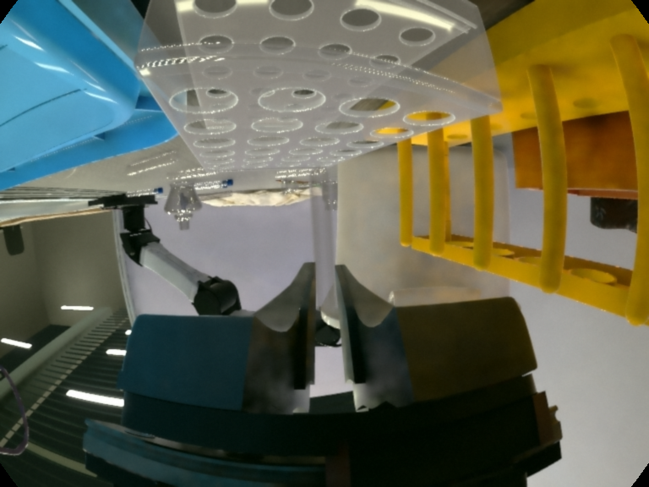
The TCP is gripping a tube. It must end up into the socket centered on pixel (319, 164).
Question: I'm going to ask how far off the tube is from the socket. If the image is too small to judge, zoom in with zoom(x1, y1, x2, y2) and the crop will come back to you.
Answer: zoom(270, 120, 380, 230)
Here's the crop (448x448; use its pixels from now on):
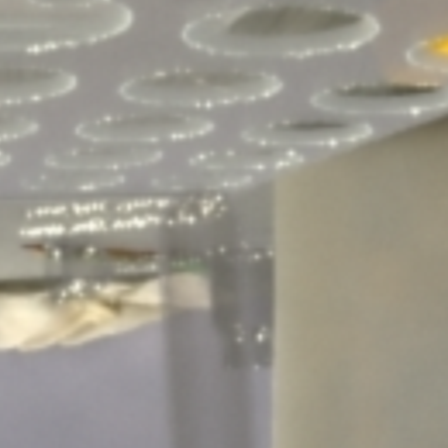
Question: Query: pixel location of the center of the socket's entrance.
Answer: (201, 182)
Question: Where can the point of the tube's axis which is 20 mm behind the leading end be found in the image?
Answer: (206, 335)
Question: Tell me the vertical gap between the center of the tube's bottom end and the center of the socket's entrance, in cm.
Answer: 0.2 cm
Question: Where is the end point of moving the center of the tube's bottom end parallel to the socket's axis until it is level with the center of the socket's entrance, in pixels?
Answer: (197, 172)
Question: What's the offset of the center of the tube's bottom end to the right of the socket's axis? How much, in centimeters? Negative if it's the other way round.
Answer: 0.0
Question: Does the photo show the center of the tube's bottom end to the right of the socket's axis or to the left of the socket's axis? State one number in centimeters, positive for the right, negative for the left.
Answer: 0.0
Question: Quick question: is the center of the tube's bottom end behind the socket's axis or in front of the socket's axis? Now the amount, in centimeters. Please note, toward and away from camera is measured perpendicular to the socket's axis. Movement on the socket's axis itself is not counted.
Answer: Unclear from this view: somewhere between 1.6 cm in front and 0.1 cm in front. A closer look or another angle would help.
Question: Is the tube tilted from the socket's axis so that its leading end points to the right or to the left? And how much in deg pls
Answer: Left, 1 deg
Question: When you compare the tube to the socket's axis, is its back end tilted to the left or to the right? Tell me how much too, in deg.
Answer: Right, 1 deg
